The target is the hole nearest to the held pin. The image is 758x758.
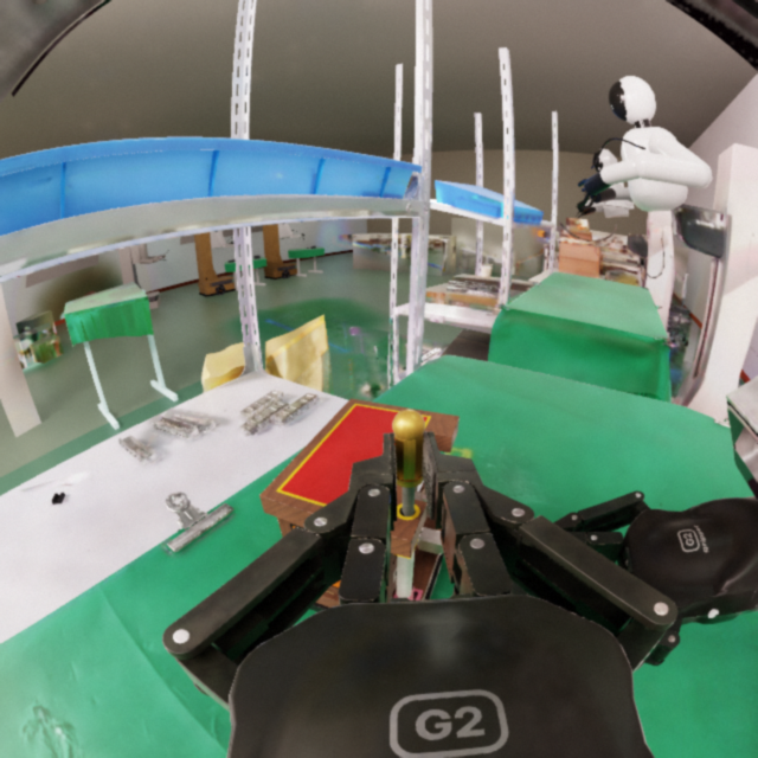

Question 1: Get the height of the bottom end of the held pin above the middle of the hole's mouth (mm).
1.9 mm

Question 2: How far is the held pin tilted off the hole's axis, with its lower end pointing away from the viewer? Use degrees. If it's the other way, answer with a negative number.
-1

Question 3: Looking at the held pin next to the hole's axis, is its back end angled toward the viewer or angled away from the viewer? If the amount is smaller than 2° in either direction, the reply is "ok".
ok

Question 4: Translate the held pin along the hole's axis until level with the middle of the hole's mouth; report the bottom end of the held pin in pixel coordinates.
(408, 516)

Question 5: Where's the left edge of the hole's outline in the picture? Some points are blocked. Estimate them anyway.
(400, 510)

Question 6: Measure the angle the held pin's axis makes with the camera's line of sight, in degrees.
45°

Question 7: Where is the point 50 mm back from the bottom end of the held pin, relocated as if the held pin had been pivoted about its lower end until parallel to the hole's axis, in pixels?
(411, 432)

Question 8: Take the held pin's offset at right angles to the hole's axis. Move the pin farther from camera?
Yes

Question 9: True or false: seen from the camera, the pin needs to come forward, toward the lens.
False

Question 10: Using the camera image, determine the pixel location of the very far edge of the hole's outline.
(407, 506)

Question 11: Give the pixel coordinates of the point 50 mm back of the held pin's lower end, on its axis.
(408, 431)

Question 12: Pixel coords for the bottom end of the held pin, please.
(408, 514)
